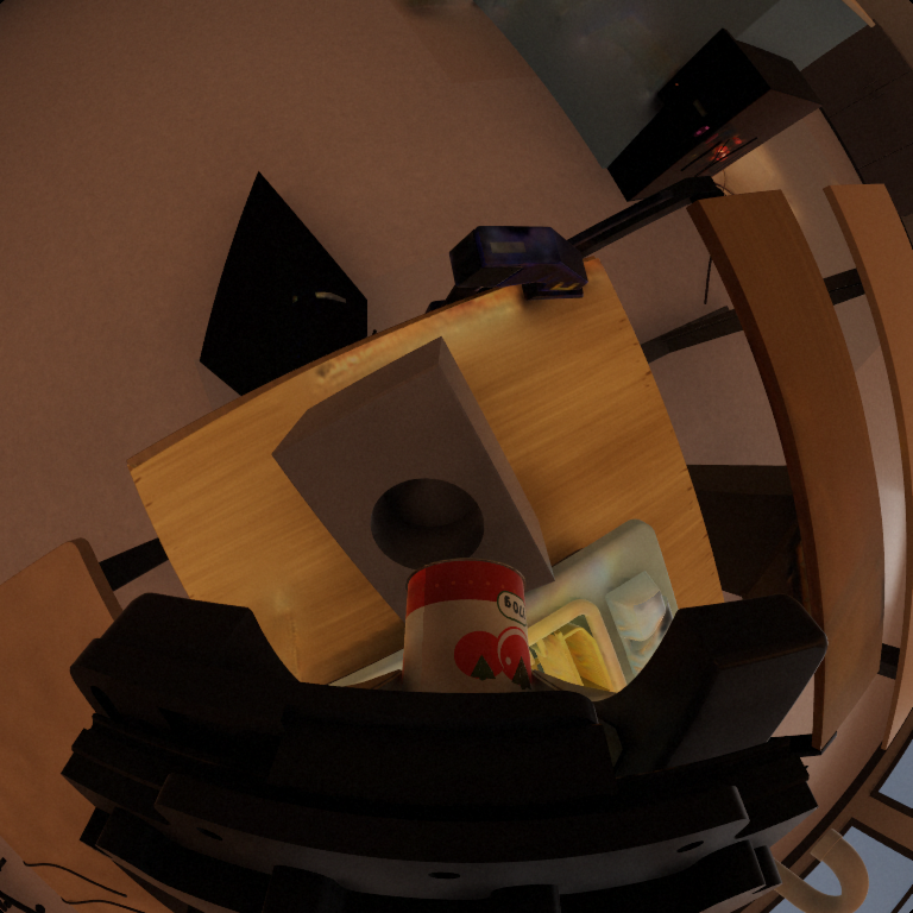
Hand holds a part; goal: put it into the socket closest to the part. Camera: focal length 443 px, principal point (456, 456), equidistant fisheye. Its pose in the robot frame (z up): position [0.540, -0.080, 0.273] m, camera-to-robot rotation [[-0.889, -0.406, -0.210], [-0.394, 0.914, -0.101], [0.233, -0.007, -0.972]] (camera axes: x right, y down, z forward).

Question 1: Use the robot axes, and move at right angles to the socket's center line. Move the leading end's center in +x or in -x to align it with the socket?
+x
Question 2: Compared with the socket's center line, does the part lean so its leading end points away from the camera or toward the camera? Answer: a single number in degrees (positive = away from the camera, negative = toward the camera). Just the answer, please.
-19
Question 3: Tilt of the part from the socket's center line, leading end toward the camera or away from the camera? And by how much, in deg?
toward, 19°
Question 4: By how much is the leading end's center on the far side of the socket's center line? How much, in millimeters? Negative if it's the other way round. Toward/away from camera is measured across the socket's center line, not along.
+10.4
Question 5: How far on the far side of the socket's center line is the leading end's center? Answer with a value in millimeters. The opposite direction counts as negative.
+10.4
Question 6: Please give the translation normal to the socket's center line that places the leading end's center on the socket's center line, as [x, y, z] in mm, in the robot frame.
[18.9, -2.2, 1.2]
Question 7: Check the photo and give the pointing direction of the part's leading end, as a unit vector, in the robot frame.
[0.15, -0.73, -0.67]
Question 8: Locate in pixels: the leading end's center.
(465, 588)
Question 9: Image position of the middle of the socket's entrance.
(427, 528)
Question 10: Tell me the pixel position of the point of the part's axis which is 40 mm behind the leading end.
(466, 688)
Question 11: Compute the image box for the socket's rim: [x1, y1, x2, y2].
[370, 478, 483, 570]
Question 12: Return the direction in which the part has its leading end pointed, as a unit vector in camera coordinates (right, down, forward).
[0.00, -0.72, 0.70]
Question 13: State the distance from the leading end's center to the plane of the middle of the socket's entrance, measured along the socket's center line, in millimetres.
25.3 mm
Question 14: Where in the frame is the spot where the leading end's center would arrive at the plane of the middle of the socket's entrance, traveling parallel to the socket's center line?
(464, 548)
